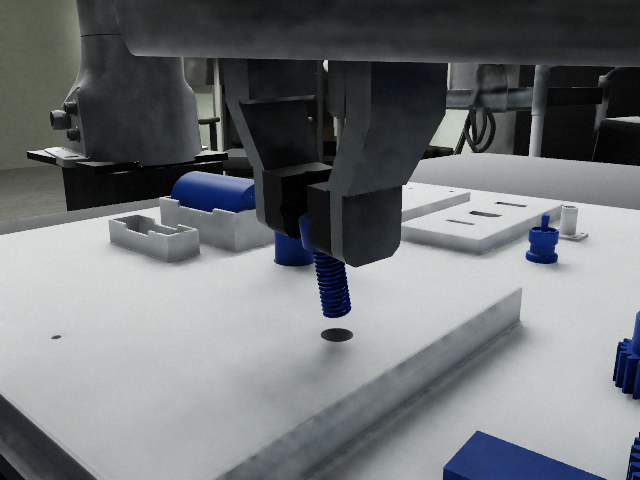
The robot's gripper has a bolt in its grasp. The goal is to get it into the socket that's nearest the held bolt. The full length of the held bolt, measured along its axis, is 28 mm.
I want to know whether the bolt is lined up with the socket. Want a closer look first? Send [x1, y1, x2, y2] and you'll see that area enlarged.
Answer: [260, 220, 390, 350]
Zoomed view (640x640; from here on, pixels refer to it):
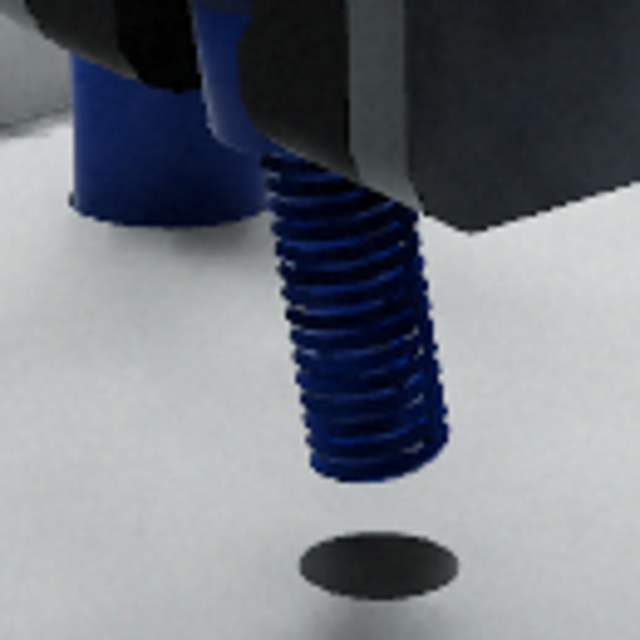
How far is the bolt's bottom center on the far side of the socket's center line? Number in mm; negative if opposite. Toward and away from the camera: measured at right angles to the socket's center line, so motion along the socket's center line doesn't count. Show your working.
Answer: Bottom at (380, 452), socket at (379, 563)
Gap along the axis ≈ 7.0 mm
Pushed straight in, it lands at (380, 567)
Its miss has a component of 4.1 px closer to the camera
Scale that way ≈ 7.39 px/mm
Offset = 4.1 / 7.39 = 0.6 mm
Answer: -0.6
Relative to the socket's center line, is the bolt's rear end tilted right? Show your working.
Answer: Bottom at (380, 452)
10 mm back along its center line: (355, 290)
If it were straight, that would be at (381, 284)
The difference has a component of 26.3 px left
At about 18.13 px/mm, that's 26.3 / 18.13 = 1.5 mm
Its rear end leans asin(1.5 / 10) = 9° that way, so its bottom points right
Answer: No
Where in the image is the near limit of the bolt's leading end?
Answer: (381, 485)
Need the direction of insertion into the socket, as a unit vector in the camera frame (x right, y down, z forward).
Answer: [0.00, 0.97, 0.26]
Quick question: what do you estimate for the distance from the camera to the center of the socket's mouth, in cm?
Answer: 16.3 cm
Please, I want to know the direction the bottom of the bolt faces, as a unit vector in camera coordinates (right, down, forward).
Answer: [0.15, 0.94, 0.32]
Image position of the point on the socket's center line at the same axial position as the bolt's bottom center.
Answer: (379, 449)
